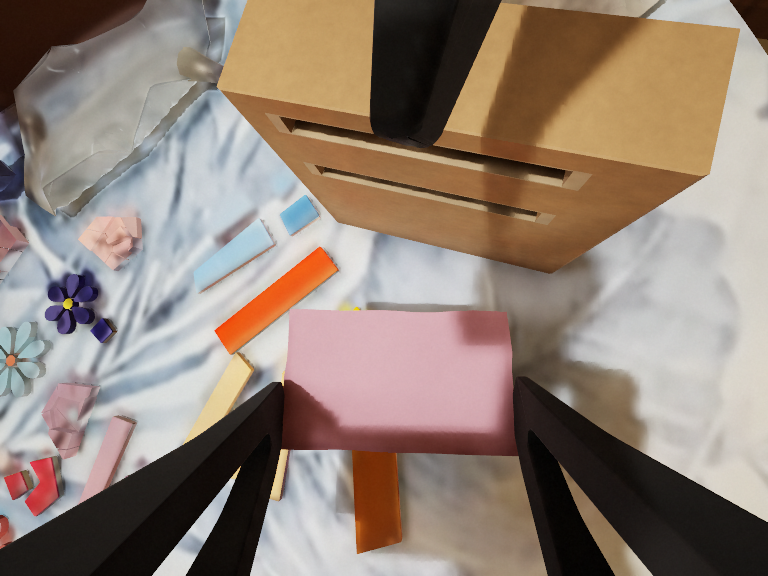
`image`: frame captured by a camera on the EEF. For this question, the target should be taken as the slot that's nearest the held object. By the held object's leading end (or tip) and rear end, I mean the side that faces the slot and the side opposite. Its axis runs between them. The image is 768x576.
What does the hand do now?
Tilt the held object's rear end 16° left and 5° farther from the camera, pivoting on its leading end. Twist it 6° counterclockwise, as seen from its rear end. Move the held object 2.8 mm left. Then slide it straight in.
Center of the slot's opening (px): (421, 192)
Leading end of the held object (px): (396, 310)
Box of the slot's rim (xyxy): [314, 164, 541, 221]
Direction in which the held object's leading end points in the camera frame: [0.01, -0.98, 0.18]
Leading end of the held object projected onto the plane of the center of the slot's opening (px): (429, 194)
